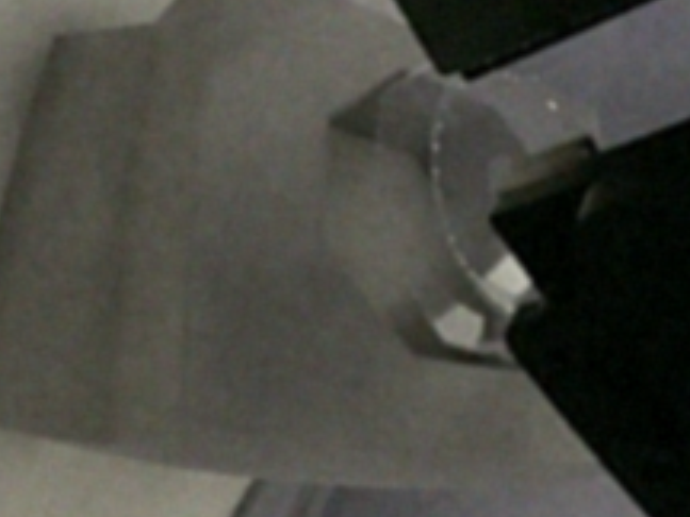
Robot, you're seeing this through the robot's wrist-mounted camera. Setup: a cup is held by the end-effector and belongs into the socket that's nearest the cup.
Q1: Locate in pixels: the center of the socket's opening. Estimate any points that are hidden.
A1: [457, 216]

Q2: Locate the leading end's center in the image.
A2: [487, 205]

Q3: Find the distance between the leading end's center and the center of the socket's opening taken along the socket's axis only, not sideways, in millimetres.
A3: 23.2 mm

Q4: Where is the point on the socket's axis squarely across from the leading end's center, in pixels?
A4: [525, 179]

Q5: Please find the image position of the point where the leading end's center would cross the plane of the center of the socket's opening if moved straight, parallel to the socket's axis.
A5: [417, 242]

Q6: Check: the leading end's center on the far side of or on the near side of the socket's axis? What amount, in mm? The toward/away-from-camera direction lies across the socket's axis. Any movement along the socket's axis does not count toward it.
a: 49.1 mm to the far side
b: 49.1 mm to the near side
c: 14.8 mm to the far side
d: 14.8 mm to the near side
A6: d

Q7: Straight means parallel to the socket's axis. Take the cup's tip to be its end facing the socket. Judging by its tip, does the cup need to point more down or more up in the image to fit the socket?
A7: down

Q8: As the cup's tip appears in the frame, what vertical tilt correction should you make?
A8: Tip tilted down

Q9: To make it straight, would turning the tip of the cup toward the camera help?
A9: No

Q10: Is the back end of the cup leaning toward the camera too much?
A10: No

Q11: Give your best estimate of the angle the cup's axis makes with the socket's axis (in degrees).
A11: 11 degrees
